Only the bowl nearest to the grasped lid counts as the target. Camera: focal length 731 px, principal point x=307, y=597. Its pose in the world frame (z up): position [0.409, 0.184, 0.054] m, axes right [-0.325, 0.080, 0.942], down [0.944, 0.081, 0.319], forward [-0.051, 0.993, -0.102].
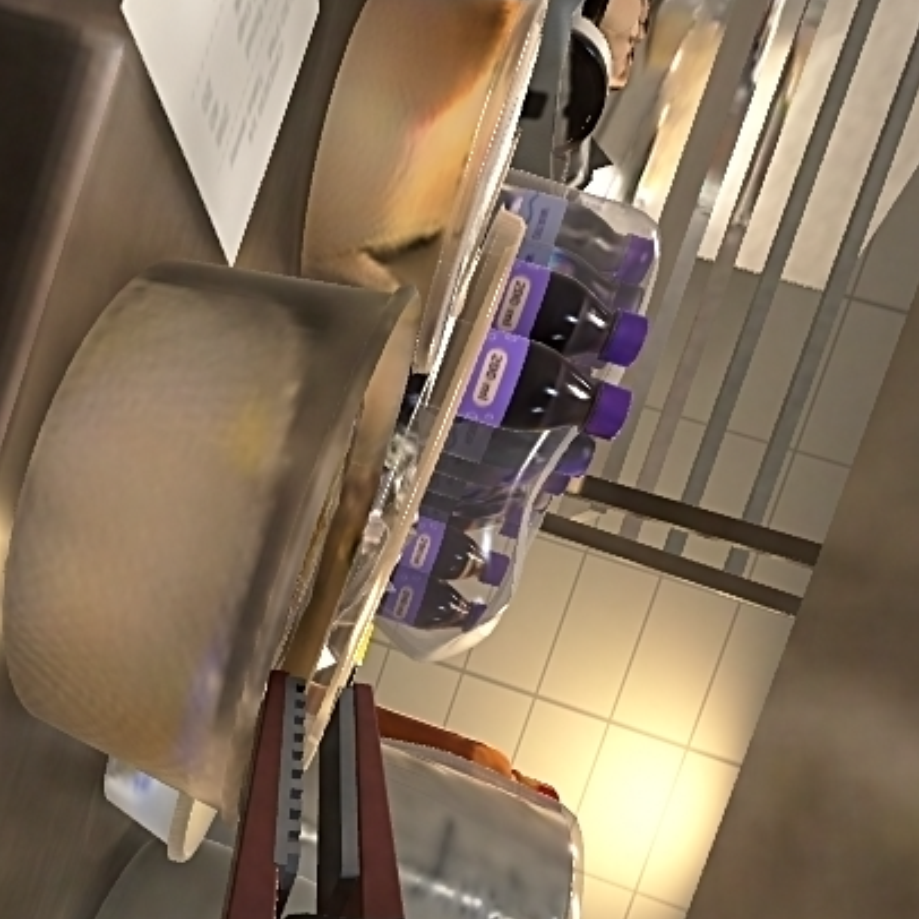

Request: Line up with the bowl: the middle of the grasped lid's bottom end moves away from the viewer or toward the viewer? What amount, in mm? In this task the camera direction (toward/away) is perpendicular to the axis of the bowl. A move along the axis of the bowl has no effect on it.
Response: Can't tell exactly from this view: probably between 11.0 mm toward and 16.0 mm away. A closer look or another angle would help.
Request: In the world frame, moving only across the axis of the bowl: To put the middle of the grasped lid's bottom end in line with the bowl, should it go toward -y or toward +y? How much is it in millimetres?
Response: Hard to tell from this view: somewhere between 14.0 mm -y and 6.0 mm +y. A closer look or another angle would help.
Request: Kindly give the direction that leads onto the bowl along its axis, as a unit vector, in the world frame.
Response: [0.00, 0.00, -1.00]
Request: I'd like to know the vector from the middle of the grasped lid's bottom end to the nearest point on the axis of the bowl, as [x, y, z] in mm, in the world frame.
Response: [20.3, 1.0, 0.0]
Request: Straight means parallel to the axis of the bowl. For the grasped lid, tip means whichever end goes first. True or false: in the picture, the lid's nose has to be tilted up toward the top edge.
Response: False
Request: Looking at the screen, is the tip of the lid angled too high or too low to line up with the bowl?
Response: Too high
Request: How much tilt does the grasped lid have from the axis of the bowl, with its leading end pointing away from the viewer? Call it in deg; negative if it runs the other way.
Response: -1
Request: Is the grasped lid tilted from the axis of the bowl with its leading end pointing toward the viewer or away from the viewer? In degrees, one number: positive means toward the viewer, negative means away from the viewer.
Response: 1
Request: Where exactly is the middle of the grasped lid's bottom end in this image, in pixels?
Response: x=386, y=505
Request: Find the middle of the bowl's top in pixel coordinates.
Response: x=335, y=567
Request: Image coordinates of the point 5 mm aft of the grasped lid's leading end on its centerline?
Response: x=403, y=511
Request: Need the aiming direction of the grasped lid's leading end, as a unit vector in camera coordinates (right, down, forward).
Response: [-0.93, -0.37, 0.08]
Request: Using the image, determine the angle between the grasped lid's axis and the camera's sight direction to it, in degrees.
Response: 89°
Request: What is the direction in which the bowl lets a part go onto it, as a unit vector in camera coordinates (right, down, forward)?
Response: [-0.94, -0.32, 0.10]
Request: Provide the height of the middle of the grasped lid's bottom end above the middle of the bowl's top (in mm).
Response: 7.7 mm
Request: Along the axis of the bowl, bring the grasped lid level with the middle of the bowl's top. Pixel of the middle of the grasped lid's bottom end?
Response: x=359, y=496
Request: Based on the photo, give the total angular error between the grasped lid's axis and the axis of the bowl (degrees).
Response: 4°
